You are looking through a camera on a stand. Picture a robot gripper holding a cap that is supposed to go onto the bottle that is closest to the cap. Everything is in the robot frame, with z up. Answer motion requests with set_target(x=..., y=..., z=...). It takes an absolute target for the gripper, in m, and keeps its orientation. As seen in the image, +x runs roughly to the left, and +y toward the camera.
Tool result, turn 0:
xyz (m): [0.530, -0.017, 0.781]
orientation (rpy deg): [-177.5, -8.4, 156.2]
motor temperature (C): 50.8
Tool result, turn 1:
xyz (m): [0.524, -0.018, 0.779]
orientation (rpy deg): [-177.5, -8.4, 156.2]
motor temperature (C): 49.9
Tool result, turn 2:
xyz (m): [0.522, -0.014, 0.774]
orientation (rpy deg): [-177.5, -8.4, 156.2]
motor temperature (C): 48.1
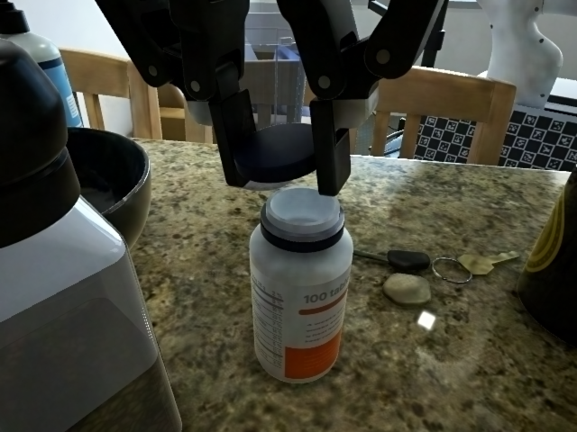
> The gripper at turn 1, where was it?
[0.524, -0.018, 0.779]
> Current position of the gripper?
[0.522, -0.014, 0.774]
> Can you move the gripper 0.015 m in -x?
set_target(x=0.507, y=-0.014, z=0.774)
